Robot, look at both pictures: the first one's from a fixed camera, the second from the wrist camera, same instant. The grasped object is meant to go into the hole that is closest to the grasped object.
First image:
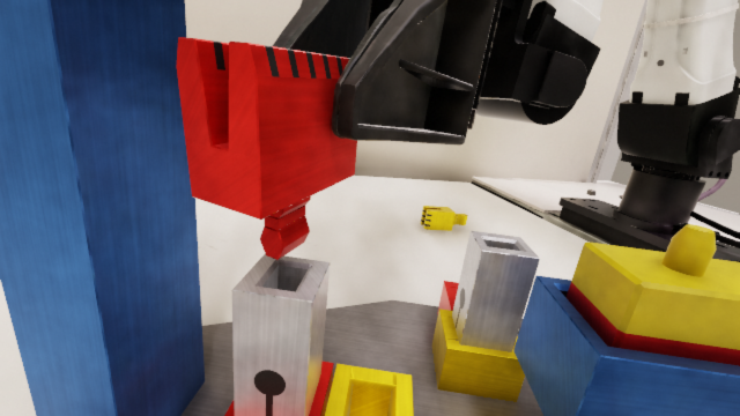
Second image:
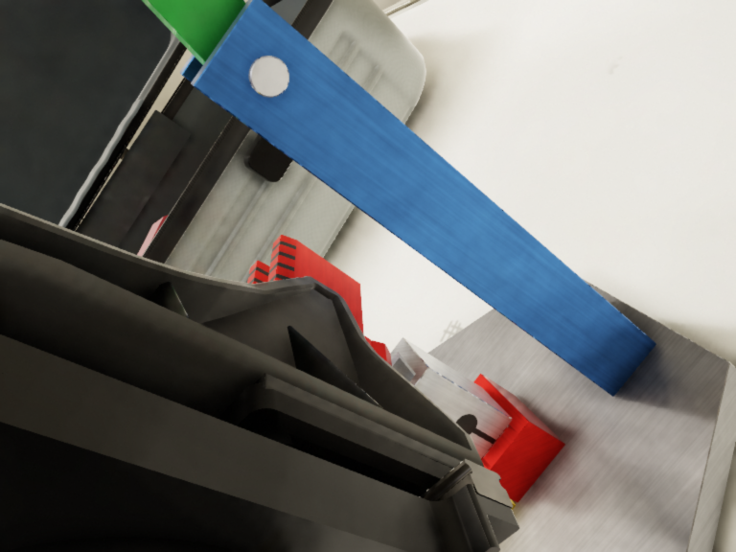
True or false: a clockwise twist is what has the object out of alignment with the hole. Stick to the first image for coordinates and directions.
True
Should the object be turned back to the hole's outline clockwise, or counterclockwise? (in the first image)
counterclockwise
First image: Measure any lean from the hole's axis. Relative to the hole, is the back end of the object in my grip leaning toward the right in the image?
No
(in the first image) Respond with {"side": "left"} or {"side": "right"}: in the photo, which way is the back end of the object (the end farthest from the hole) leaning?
{"side": "left"}
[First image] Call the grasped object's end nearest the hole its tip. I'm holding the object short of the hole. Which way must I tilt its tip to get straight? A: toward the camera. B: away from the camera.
A
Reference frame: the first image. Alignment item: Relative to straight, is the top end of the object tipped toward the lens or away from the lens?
The top end is tipped 4.5° toward the lens.
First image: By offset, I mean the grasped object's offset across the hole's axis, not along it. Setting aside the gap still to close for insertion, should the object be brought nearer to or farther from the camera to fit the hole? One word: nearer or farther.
nearer
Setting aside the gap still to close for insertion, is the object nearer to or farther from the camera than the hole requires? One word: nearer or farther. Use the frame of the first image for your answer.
farther
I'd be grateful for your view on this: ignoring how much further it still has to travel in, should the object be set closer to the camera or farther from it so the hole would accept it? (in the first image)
closer
